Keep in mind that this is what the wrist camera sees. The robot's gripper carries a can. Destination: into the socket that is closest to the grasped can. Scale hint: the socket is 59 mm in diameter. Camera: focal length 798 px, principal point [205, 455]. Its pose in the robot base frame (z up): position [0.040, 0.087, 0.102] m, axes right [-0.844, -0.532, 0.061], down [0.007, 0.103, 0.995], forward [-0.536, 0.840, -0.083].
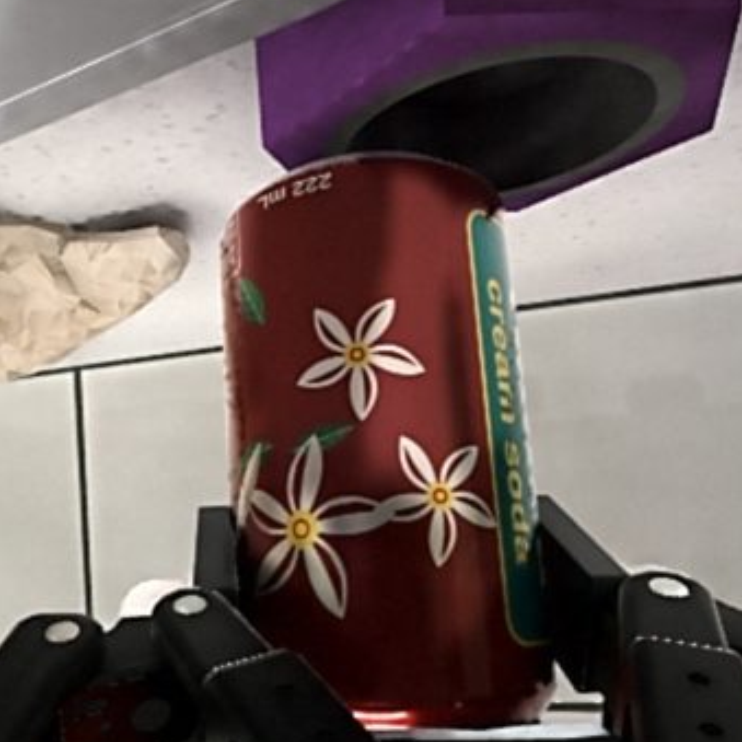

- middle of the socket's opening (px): [491, 141]
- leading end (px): [355, 212]
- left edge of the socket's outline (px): [344, 168]
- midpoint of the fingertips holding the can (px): [365, 535]
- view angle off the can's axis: 63°
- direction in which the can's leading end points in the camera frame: [-0.03, -0.98, 0.20]
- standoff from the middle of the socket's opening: 10.7 mm
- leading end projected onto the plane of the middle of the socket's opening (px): [351, 162]
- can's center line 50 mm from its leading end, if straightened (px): [374, 450]
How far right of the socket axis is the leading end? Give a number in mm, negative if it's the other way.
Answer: -27.7
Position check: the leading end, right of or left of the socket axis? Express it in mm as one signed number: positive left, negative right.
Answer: 27.7
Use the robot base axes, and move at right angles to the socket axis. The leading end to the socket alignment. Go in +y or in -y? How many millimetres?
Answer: -y, 19.6 mm
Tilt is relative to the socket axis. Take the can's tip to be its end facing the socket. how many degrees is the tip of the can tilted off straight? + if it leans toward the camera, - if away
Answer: -7°
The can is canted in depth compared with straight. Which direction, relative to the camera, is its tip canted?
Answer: Away from the camera
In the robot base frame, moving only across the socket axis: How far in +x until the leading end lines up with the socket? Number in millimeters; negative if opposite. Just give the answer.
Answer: -19.6
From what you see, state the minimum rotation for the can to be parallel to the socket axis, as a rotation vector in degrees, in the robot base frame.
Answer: [-4, -5, 0]
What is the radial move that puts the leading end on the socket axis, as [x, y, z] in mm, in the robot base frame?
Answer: [-19.6, -19.6, 0.0]
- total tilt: 7°
